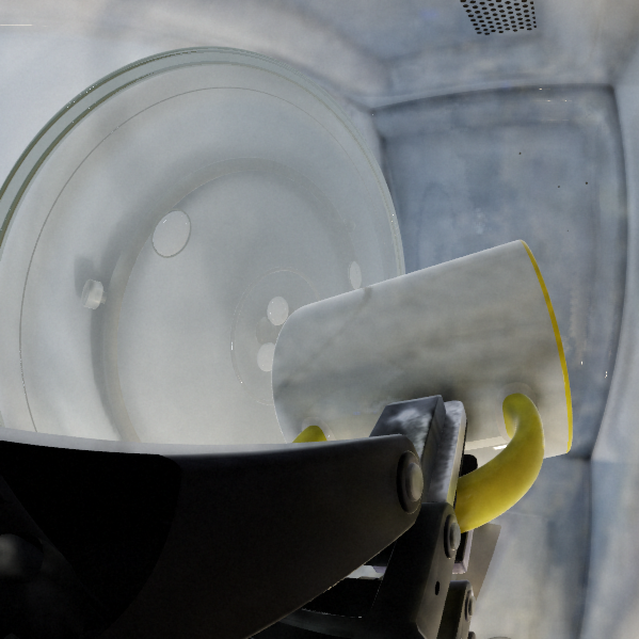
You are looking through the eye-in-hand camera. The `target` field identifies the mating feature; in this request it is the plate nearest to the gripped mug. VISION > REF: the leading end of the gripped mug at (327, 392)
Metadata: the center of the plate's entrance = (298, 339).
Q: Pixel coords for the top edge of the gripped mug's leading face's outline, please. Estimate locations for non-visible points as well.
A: (320, 309)

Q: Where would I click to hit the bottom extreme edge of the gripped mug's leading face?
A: (336, 478)

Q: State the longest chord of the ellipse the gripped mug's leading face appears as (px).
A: 174 px

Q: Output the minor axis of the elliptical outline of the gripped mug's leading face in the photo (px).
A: 95 px

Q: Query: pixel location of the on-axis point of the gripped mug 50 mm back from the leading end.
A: (434, 372)

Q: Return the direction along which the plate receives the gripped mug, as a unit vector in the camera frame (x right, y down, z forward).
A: [-0.84, -0.05, 0.53]

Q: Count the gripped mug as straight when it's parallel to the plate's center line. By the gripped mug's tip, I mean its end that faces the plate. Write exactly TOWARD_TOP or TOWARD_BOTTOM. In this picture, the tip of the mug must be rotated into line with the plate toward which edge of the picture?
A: TOWARD_TOP

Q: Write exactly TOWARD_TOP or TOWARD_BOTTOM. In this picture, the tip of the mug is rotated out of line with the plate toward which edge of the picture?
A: TOWARD_BOTTOM

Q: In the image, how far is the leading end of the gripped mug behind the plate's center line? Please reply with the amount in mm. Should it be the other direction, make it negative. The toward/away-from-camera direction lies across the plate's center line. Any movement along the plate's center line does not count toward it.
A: 6.8
